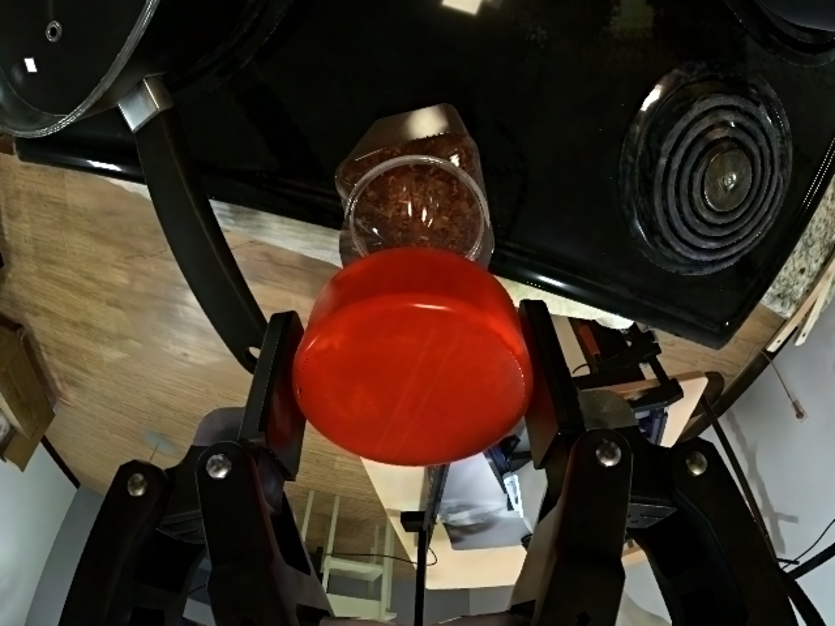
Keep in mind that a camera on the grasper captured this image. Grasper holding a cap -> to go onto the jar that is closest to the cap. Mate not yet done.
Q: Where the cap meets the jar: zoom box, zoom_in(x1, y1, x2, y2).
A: zoom_in(200, 100, 550, 450)
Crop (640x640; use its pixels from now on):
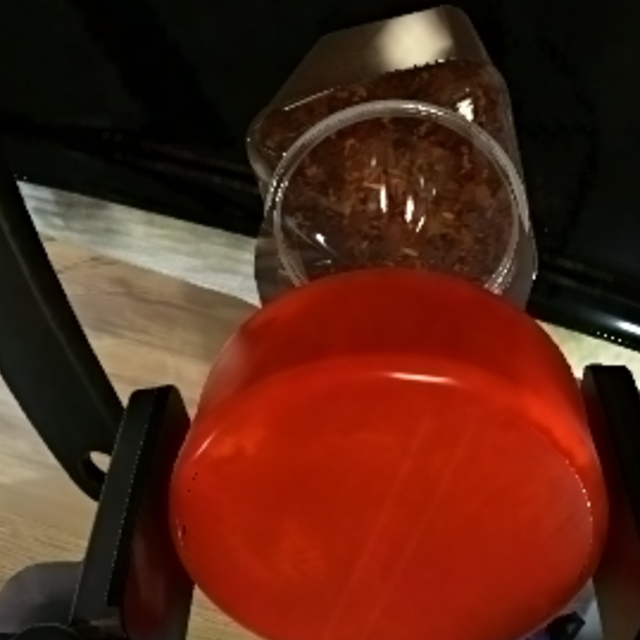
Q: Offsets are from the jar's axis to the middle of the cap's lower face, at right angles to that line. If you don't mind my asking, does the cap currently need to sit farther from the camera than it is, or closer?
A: closer
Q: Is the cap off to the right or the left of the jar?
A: It's off to the right.
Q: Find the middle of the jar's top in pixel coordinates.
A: (392,278)
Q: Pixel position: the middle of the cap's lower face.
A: (390,443)
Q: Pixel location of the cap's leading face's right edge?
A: (579,453)
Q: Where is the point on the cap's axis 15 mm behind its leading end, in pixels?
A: (386,516)
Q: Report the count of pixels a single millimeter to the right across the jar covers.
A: 5.6
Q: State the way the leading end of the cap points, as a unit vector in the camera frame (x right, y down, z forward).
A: [0.02, -0.57, 0.82]
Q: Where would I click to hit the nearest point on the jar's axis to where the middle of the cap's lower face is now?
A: (384,398)
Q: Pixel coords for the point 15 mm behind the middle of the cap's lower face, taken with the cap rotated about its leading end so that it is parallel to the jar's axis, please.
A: (386,520)
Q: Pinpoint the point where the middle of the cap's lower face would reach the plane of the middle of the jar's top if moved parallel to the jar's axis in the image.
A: (396,317)
